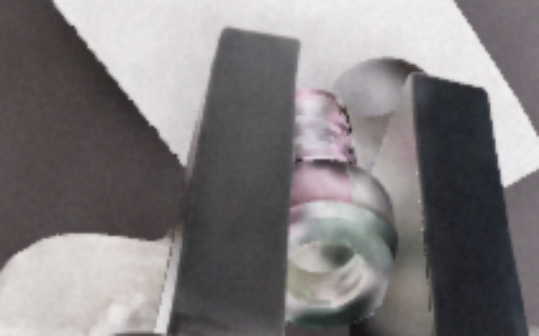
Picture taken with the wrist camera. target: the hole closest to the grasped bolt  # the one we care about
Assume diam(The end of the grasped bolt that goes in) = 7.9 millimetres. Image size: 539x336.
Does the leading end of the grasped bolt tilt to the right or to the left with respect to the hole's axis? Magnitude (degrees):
Right, 2°

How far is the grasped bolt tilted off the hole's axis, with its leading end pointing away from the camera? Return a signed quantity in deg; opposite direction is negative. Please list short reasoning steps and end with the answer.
If it were straight, the grasped bolt would be seen about 26° from end-on
It's seen about 31° from end-on
Its tail end leans 31 - 26 = 5° further from the camera, so its leading end points nearer to the camera
Final answer: -5
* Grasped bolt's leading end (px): (309, 123)
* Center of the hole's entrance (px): (382, 110)
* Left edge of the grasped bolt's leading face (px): (270, 131)
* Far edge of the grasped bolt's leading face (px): (317, 156)
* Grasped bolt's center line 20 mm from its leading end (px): (321, 247)
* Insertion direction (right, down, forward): [0.00, -0.40, 0.91]
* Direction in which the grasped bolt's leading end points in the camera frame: [0.01, -0.48, 0.88]
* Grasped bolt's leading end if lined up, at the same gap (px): (383, 115)
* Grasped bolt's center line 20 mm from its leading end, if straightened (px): (325, 230)
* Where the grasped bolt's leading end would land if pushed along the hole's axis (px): (309, 119)
